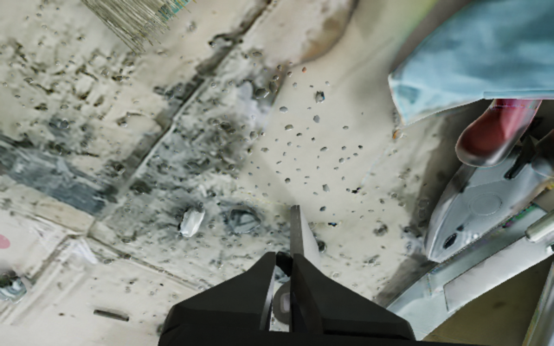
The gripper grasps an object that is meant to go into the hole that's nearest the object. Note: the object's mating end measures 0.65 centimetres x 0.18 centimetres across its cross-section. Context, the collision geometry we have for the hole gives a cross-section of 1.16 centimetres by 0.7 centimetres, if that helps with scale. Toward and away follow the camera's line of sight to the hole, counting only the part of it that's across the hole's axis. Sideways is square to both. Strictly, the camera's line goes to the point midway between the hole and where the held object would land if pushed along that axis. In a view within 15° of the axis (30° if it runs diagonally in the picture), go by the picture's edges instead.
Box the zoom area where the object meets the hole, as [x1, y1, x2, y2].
[240, 230, 340, 330]
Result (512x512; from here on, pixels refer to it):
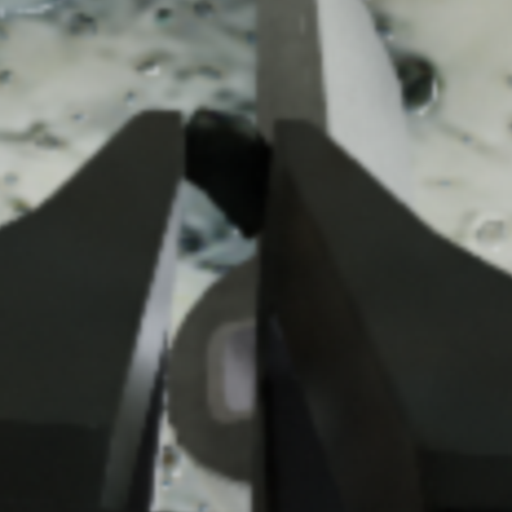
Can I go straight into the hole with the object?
Not yet. Swing the object's rear end 3 deg toward the camera, pivoting on its leading end. Roll it 3 deg counterclockwise, as seen from its rear end. Then push it straight in.
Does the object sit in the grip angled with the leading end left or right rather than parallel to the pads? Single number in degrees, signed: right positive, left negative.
+25
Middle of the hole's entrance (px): (300, 357)
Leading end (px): (261, 231)
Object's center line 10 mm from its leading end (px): (209, 138)
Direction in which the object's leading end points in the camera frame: [0.37, 0.73, 0.58]
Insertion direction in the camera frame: [0.33, 0.71, 0.62]
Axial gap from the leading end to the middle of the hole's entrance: 14 mm
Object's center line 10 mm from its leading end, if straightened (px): (214, 142)
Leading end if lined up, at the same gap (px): (238, 243)
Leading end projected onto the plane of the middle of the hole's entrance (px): (321, 345)
